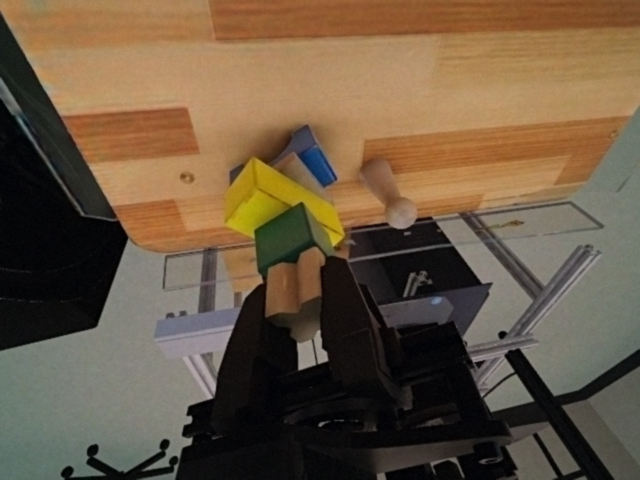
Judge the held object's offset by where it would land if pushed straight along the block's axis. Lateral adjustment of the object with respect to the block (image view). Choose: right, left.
Left

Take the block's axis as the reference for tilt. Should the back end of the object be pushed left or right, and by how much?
Right, 8°

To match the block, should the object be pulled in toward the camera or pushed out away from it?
Pushed out
